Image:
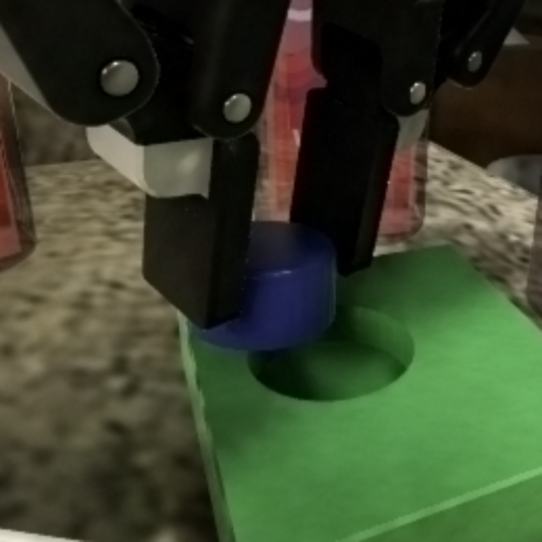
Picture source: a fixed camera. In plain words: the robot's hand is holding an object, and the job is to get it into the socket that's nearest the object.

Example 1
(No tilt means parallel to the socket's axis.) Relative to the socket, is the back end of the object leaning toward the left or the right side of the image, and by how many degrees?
Toward the right side, 3 degrees
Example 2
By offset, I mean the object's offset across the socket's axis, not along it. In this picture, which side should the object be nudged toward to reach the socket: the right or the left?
It should be nudged toward the right.
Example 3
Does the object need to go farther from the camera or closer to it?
Closer to the camera, by 10 mm.
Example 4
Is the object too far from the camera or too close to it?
Too far from the camera, by 10 mm.
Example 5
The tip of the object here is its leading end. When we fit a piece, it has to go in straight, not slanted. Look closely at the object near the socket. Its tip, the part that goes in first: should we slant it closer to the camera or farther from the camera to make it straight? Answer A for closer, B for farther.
B
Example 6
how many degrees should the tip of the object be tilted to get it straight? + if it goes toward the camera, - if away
-3°
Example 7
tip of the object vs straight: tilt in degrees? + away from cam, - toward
-3°
